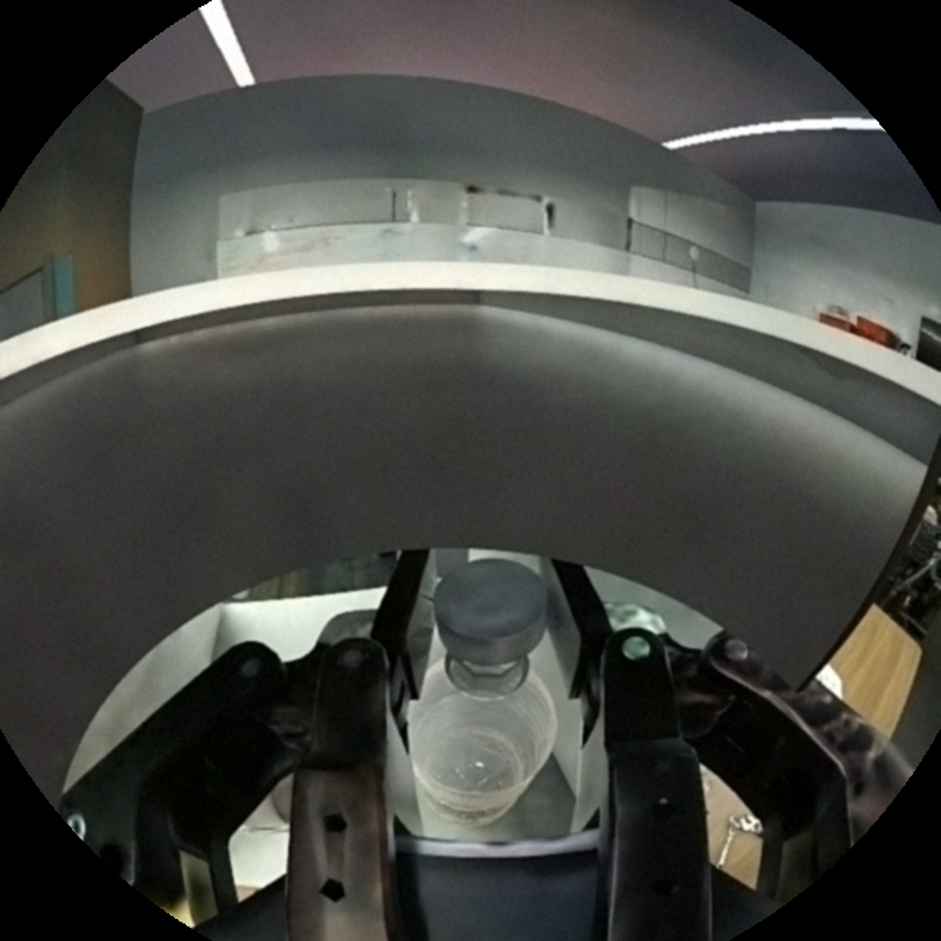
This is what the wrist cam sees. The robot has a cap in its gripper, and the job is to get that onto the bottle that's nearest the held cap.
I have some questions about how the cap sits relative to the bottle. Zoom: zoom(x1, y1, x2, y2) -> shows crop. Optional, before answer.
zoom(380, 570, 560, 750)
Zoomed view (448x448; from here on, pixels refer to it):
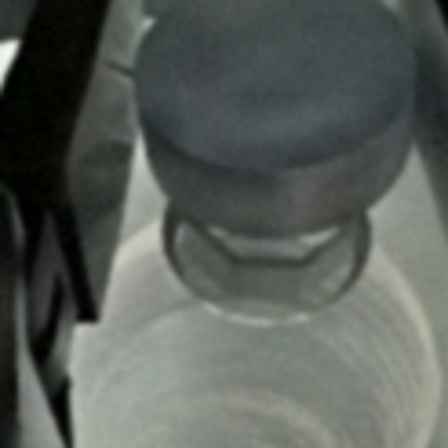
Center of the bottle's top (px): [271, 195]
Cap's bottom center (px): [278, 131]
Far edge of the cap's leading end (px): [288, 39]
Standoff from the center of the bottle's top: 20 mm
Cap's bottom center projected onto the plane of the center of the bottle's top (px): [266, 231]

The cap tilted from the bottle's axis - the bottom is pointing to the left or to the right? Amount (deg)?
Right, 6°

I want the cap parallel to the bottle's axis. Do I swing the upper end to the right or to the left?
Right

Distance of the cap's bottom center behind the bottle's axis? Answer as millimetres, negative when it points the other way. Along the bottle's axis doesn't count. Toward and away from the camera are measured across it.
-5

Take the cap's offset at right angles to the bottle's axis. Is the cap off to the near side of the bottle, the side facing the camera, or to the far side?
near
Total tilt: 6°
